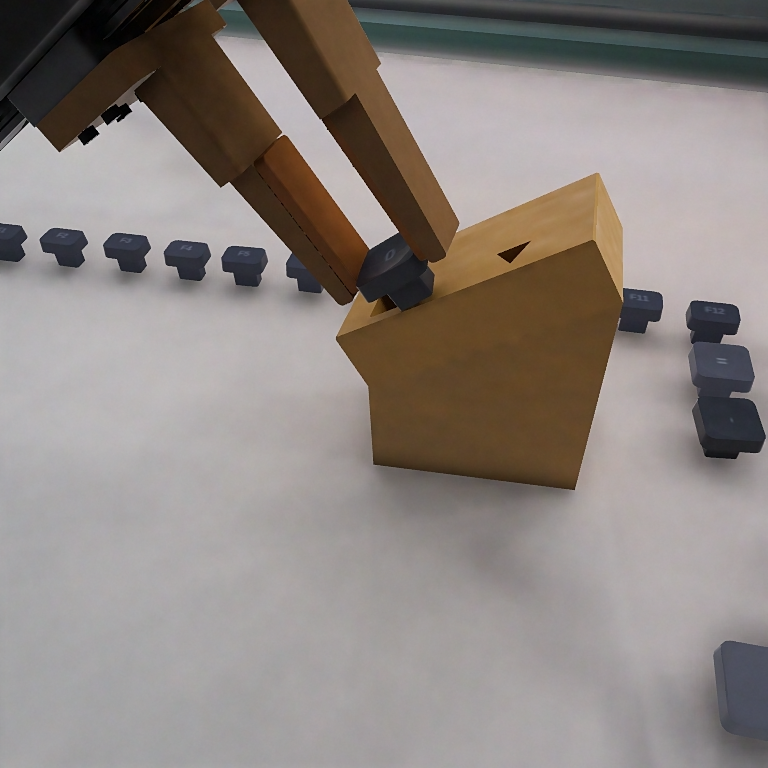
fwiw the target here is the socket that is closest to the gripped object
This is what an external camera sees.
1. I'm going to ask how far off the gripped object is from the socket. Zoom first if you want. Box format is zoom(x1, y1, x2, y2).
zoom(340, 190, 530, 380)
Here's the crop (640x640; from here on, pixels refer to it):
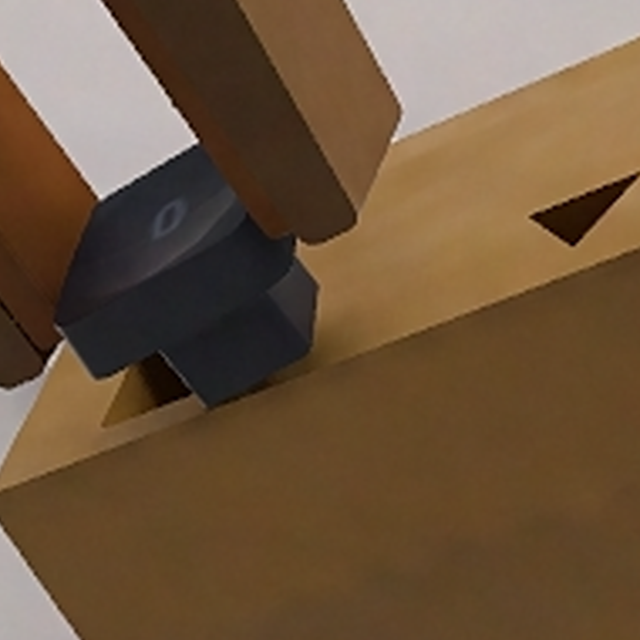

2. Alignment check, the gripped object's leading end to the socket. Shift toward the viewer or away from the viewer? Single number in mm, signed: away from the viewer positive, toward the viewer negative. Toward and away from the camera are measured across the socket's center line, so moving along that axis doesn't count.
8.0

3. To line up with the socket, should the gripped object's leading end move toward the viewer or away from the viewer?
Away

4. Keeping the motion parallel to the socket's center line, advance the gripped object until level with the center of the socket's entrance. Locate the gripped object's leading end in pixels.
[271, 360]

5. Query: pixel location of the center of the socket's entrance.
[171, 372]

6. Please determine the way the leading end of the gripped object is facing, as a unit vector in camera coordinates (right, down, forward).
[0.59, 0.64, 0.49]

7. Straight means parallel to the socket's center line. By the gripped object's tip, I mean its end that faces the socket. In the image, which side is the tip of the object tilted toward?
Right

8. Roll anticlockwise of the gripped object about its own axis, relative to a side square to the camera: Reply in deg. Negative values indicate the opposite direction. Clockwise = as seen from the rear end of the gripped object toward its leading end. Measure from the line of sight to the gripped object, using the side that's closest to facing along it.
-25

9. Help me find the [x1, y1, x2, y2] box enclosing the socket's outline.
[98, 314, 244, 431]

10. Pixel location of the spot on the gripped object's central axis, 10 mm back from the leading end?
[173, 235]

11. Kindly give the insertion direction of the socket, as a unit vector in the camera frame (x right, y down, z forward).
[0.51, 0.74, 0.44]

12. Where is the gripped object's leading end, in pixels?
[262, 344]

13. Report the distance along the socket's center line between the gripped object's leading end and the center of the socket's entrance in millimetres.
1.3 mm

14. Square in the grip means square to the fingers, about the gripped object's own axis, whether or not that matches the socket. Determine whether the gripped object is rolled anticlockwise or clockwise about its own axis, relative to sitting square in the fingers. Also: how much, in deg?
7 degrees anticlockwise
